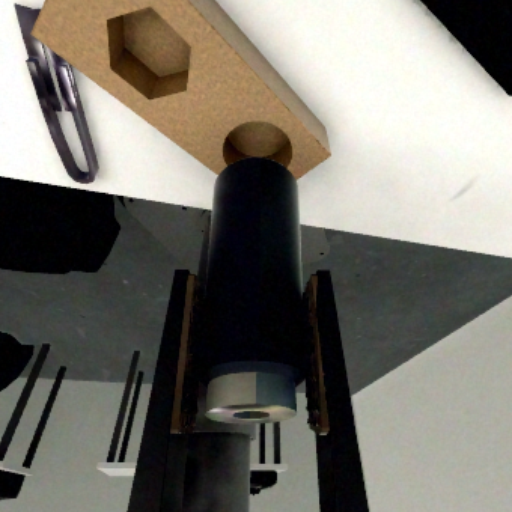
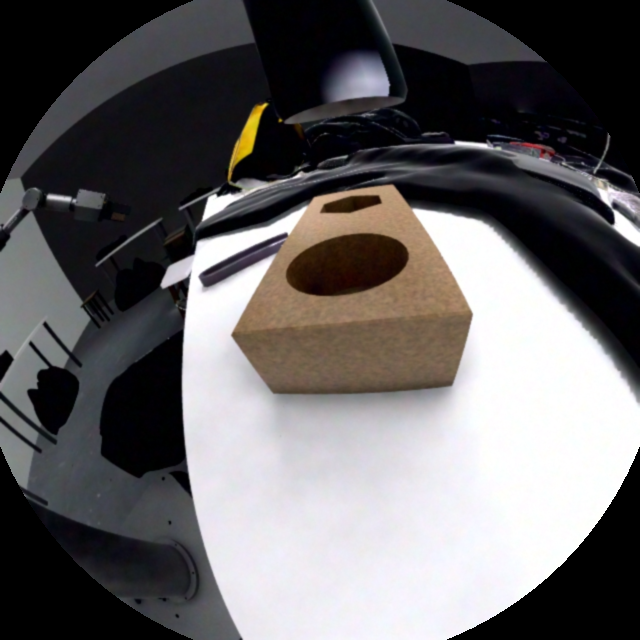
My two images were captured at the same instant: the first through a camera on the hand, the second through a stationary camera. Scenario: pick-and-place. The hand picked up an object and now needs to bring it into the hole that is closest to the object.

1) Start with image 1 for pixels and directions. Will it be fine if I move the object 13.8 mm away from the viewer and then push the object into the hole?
Yes. It's already straight, so go ahead.
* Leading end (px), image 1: [256, 189]
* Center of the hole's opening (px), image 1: [257, 153]
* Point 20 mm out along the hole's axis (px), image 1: [257, 174]
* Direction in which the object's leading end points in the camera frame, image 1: [-0.02, -0.80, 0.60]
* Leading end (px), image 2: [344, 109]
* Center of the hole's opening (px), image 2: [345, 258]
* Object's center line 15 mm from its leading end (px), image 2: [331, 69]
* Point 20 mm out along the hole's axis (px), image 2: [332, 202]
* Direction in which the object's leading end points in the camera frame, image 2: [0.25, 0.72, 0.65]
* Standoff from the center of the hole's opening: 49.0 mm
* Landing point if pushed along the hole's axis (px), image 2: [372, 242]
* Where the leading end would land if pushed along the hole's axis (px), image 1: [257, 133]
